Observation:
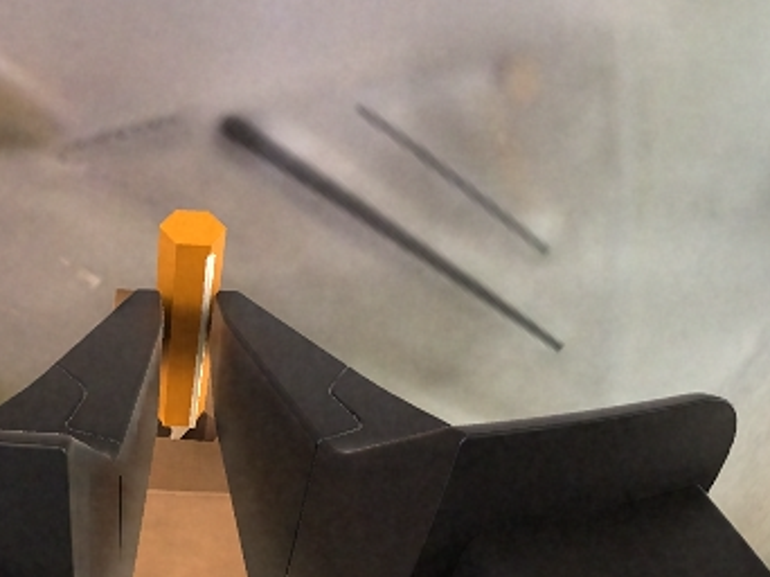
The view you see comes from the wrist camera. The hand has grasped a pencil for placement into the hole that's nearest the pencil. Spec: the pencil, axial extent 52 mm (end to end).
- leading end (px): (174, 440)
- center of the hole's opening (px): (195, 427)
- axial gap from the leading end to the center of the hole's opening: 2.1 mm
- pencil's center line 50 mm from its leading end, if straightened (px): (201, 200)
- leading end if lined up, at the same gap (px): (196, 418)
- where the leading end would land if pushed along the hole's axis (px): (173, 448)

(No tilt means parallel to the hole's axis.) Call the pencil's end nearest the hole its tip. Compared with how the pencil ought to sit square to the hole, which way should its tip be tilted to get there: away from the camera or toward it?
Toward it

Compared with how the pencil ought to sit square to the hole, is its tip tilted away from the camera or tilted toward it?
Away from the camera

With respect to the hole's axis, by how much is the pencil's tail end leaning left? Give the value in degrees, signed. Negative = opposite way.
0.7

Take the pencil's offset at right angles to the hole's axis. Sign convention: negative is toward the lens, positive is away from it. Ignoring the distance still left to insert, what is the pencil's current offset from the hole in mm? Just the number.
-8.2
